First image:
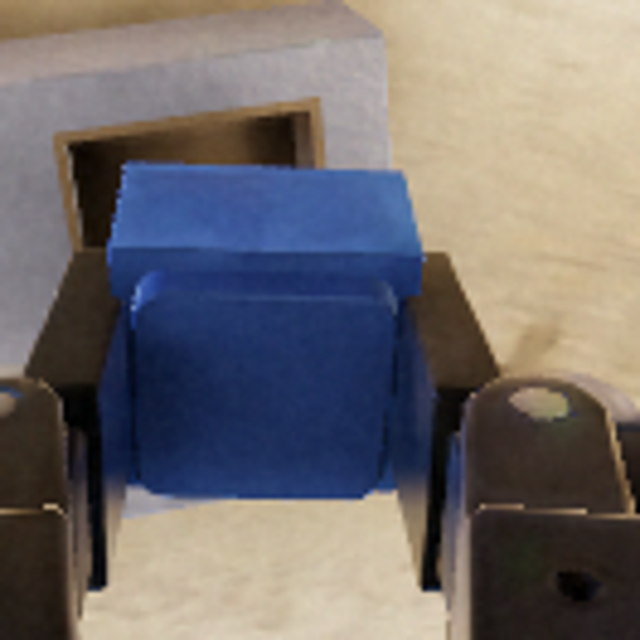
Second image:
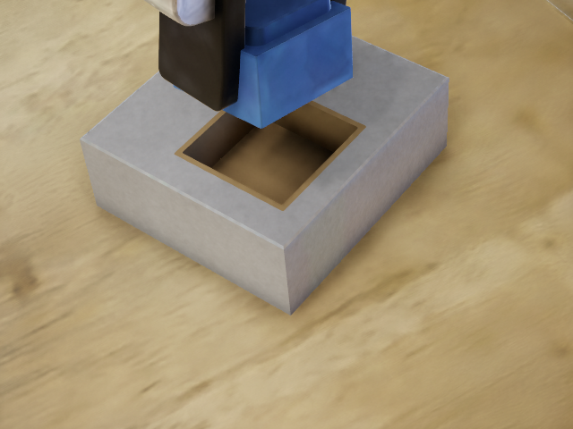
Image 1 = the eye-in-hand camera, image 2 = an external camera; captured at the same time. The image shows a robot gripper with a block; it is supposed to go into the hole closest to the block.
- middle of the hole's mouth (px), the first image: (203, 240)
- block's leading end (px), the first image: (261, 284)
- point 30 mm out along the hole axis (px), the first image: (237, 330)
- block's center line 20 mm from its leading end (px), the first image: (261, 383)
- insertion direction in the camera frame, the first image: [-0.20, -0.39, 0.90]
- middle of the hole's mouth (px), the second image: (270, 140)
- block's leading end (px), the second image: (263, 82)
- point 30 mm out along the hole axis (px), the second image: (261, 54)
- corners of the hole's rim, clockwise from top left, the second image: (181, 152), (259, 80), (358, 127), (282, 205)
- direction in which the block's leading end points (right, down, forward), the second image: [0.06, 0.82, 0.57]
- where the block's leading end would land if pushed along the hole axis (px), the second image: (270, 154)
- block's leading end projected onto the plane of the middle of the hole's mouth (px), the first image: (229, 214)

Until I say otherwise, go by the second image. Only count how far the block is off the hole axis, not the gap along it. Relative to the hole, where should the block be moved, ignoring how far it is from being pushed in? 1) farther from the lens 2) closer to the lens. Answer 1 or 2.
1

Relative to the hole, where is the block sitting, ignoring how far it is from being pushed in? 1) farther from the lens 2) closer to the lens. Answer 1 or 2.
2

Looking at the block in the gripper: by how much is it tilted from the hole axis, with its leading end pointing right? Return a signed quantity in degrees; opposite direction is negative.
-1

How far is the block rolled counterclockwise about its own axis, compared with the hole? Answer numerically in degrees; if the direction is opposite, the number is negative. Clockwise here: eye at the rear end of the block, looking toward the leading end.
-7

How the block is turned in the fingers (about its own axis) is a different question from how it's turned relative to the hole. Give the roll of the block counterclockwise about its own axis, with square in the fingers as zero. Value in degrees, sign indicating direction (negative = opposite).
-2

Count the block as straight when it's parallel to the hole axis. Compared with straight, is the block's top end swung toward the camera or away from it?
The top end is swung away from the camera.

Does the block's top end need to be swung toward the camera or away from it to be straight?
The top end needs to be swung toward the camera.

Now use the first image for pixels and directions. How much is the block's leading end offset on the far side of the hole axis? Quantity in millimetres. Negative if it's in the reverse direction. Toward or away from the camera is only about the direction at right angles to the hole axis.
-2.1

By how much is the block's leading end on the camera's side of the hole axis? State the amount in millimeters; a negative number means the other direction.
+2.1
